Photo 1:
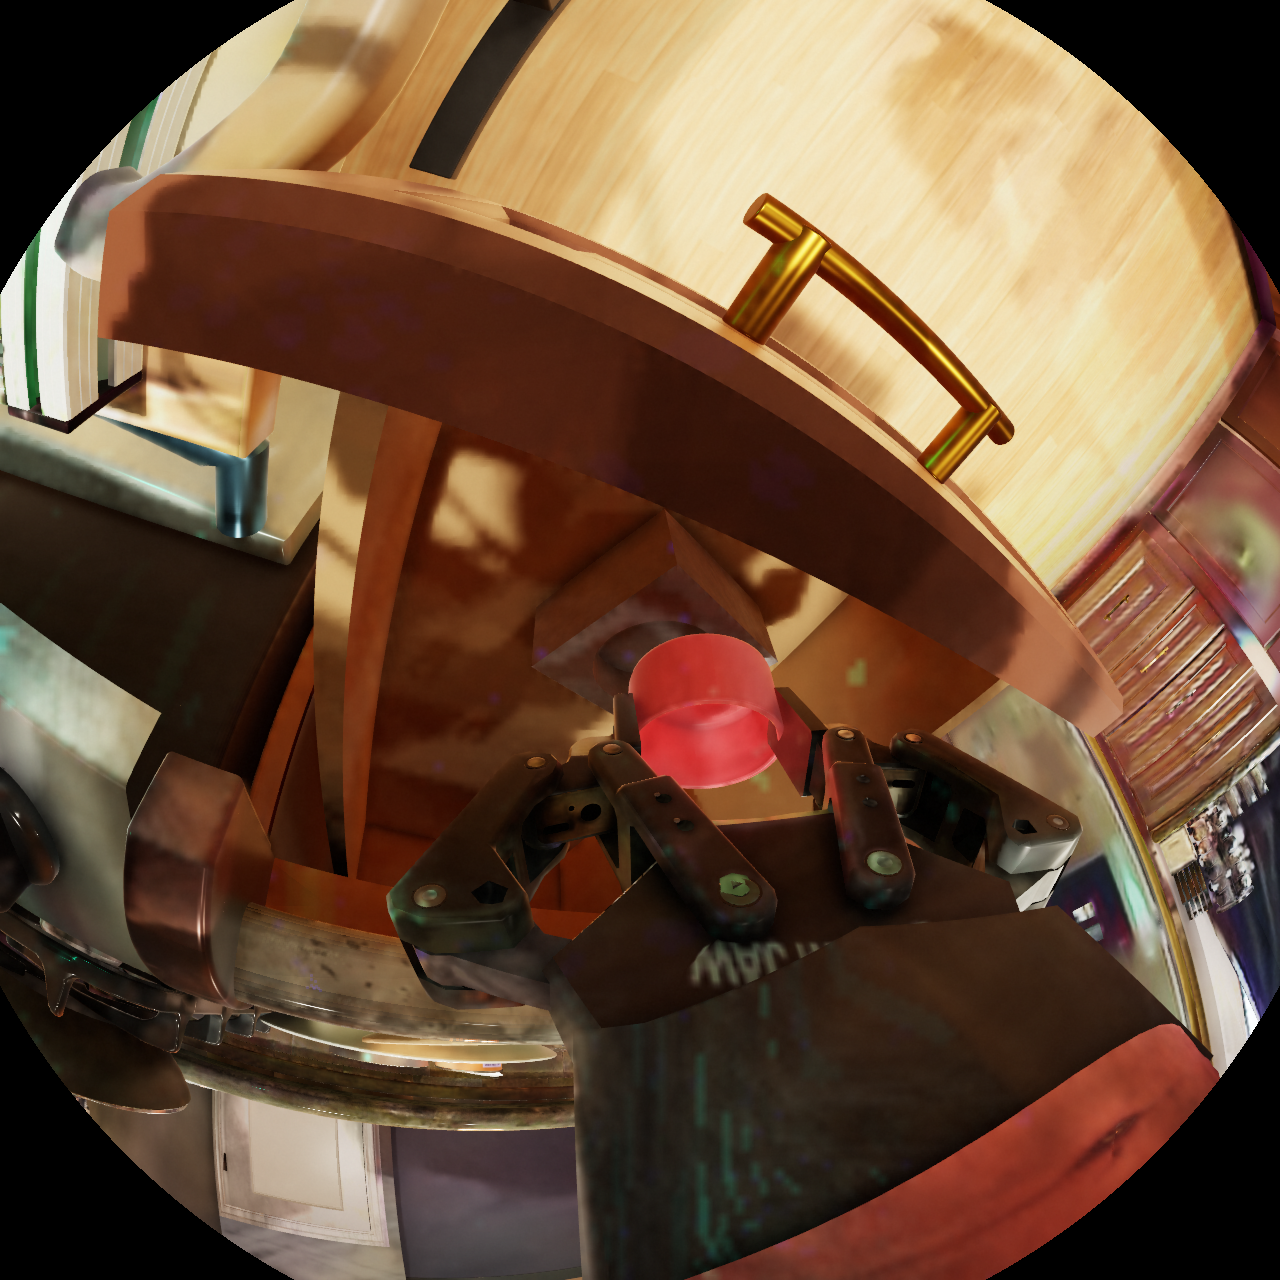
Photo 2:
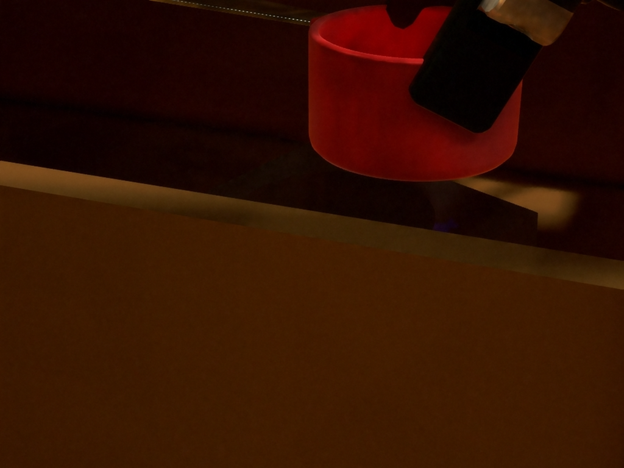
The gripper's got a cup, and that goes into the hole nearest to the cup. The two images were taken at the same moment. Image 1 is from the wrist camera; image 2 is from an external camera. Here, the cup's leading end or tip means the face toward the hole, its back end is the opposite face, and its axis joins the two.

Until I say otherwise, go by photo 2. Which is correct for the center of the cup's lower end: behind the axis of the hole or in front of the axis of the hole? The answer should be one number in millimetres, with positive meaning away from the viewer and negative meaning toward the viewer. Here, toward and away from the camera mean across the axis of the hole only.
-10.3
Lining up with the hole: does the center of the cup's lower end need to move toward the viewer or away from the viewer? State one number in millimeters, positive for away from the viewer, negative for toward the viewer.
10.3
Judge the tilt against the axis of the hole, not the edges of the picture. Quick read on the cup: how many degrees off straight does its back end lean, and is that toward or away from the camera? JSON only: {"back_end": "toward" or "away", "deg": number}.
{"back_end": "away", "deg": 6}
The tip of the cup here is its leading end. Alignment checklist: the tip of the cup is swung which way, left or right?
left
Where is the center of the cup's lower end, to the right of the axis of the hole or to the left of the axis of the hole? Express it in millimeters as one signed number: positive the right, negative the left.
21.1
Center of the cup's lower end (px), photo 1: (700, 680)
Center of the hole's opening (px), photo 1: (657, 666)
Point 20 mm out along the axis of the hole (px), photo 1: (662, 704)
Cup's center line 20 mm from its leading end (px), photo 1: (704, 723)
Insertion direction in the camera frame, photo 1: [-0.08, -0.73, 0.68]
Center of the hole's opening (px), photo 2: (332, 217)
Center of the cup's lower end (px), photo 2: (411, 149)
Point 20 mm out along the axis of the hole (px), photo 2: (330, 149)
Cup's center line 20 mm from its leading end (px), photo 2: (415, 73)
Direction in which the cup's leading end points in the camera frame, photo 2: [-0.01, 0.92, 0.39]
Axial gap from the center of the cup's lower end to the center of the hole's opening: 24.5 mm
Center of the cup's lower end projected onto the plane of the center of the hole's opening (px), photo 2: (412, 233)
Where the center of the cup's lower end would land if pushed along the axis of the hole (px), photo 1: (690, 633)
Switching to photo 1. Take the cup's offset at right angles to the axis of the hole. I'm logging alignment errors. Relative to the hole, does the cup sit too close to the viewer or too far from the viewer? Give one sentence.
It sits too close to the viewer.
